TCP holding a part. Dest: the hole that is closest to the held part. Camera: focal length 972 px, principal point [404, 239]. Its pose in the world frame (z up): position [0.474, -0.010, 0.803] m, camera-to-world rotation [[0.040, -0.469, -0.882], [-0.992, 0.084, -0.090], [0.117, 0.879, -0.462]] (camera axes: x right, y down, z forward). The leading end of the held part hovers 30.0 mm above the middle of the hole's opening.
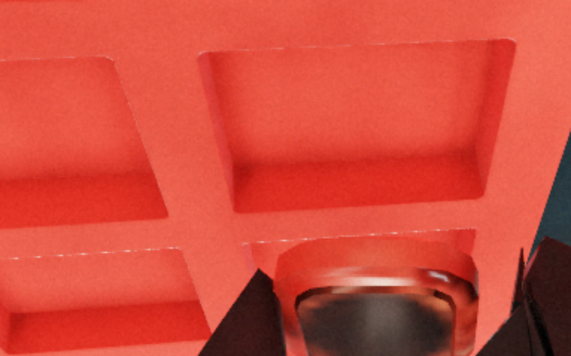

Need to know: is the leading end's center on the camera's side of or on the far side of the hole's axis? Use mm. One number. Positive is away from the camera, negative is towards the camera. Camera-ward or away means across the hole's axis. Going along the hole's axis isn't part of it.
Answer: 0.8
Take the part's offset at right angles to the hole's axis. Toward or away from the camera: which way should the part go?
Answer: Toward the camera
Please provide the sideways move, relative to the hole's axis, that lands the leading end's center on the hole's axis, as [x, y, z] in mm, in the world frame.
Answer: [0.8, 0.4, 0.0]
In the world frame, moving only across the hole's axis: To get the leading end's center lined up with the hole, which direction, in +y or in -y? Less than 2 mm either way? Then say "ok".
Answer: ok
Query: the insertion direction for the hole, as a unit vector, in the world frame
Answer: [0.00, 0.00, -1.00]
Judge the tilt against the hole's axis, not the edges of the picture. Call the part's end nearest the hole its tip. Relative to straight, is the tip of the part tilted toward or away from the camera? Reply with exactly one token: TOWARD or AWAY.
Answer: AWAY
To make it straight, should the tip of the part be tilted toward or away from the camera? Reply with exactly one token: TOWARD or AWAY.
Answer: TOWARD
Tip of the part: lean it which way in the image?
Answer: Left
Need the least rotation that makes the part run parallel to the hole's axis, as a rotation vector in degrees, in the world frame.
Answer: [8, -3, 0]
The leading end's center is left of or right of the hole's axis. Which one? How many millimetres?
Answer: Right, 0.3 mm
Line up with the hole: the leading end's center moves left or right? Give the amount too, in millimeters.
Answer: Left, 0.3 mm
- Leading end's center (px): [379, 286]
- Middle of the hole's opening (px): [360, 137]
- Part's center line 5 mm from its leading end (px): [378, 312]
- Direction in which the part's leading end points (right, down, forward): [0.02, -0.86, 0.51]
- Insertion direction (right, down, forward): [-0.12, -0.88, 0.46]
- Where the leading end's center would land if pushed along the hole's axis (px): [362, 139]
